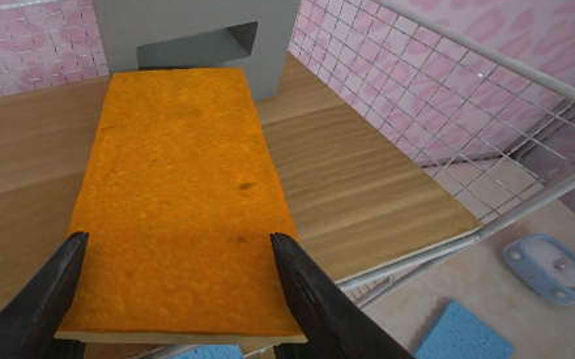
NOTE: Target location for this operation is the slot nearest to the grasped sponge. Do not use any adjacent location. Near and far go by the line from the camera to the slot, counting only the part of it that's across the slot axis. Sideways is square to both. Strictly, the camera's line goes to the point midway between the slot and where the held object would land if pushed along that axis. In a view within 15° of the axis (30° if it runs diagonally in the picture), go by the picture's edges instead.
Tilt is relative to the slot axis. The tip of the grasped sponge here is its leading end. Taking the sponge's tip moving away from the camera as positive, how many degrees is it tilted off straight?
10°
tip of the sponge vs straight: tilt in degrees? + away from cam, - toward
+10°
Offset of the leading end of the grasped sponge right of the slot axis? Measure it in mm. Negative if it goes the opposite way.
-19
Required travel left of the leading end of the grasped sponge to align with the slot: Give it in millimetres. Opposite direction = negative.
-19
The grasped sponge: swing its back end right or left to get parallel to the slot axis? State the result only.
Right
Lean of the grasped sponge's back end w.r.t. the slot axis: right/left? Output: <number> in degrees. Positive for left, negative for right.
14
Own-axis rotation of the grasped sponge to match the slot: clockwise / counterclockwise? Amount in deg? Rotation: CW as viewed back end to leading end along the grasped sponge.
Counterclockwise, 1°
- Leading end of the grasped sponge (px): (176,82)
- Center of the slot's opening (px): (198,51)
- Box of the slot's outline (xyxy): [134, 20, 258, 80]
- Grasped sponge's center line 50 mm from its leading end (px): (177,151)
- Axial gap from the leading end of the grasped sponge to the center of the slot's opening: 17 mm
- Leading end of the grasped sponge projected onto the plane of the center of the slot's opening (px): (168,64)
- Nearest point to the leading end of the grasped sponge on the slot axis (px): (209,67)
